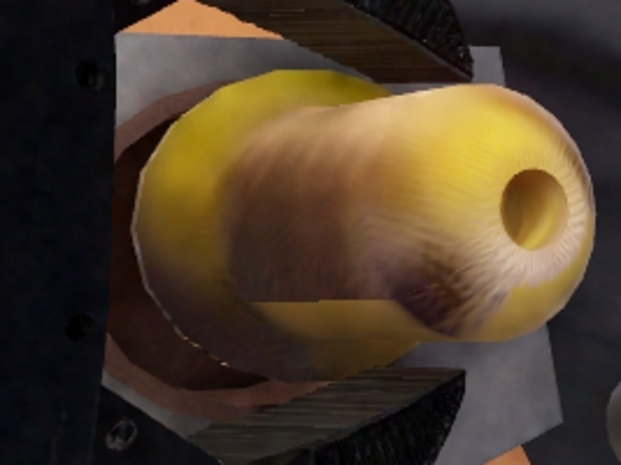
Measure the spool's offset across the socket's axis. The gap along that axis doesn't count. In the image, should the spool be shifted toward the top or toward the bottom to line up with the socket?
Toward the bottom
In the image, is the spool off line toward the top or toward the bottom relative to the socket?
Toward the top
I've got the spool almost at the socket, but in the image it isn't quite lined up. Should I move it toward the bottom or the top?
bottom
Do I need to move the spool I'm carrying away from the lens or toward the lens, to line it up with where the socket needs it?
I need to move it toward the lens.
